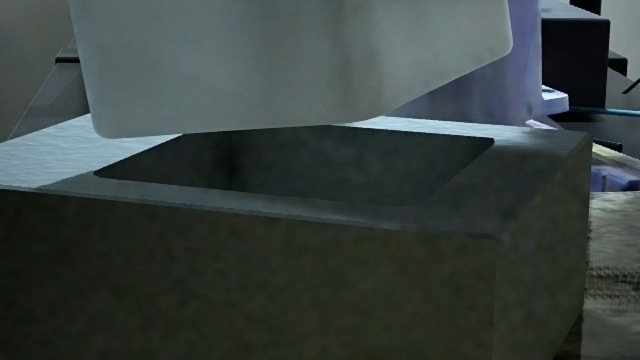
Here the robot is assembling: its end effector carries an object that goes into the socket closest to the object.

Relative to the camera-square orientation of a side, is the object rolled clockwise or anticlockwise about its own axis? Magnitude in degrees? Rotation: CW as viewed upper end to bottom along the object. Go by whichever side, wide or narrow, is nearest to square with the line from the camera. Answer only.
clockwise, 33°
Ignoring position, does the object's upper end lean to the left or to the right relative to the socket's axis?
left
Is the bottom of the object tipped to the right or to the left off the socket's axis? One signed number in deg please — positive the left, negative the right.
-11
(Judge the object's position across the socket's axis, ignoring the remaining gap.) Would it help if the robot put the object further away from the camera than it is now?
Yes
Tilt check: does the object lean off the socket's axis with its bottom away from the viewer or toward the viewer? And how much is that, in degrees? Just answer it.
toward, 1°
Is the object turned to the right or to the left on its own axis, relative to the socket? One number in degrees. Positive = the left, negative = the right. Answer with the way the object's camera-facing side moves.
11
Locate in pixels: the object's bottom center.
(312, 95)
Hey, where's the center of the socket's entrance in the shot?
(306, 155)
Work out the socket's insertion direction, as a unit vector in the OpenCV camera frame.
[-0.01, 0.97, 0.23]
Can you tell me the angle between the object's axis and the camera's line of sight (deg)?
82°
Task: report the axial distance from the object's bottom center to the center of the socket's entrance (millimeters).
15.0 mm
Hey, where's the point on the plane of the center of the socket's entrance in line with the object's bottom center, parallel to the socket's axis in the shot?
(311, 159)
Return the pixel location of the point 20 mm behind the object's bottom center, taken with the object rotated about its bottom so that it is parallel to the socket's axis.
(312, 6)
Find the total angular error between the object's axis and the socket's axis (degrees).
11°
